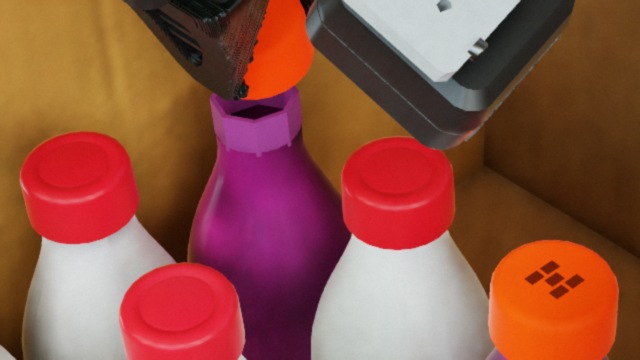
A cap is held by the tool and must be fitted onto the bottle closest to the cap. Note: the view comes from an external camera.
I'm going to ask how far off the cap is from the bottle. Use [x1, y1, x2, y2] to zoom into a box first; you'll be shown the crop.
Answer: [200, 0, 390, 190]
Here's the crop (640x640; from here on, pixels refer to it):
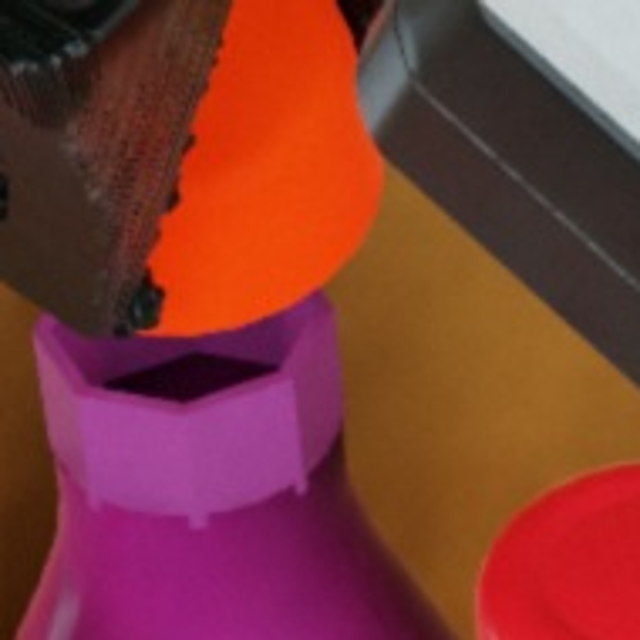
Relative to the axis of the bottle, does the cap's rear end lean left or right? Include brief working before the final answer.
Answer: Bottom at (199,189)
10 mm back along its center line: (176,108)
If it were straight, that would be at (187,89)
The difference has a component of 13.2 px left
At about 12.6 px/mm, that's 13.2 / 12.6 = 1.0 mm
Its rear end leans asin(1.0 / 10) = 6° that way, so its bottom points right
Answer: left
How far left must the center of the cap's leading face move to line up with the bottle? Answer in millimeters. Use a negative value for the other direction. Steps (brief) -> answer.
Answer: Bottom at (199,189), bottle at (183,319)
Gap along the axis ≈ 12.9 mm
Pushed straight on, it lands at (214,314)
Its miss has a component of 31.7 px right
Scale that way ≈ 12.1 px/mm
Offset = 31.7 / 12.1 = 2.6 mm
Answer: 2.6
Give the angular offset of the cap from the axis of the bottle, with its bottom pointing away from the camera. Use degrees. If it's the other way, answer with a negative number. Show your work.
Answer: If it were straight, the cap would be seen about 53° from end-on
It's seen about 42° from end-on
Its rear end leans 53 - 42 = 11° toward the camera, so its bottom points away from the camera
Answer: 11
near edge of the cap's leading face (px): (221,331)
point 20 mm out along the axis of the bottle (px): (158,123)
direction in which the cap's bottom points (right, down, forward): [0.15, 0.58, 0.80]
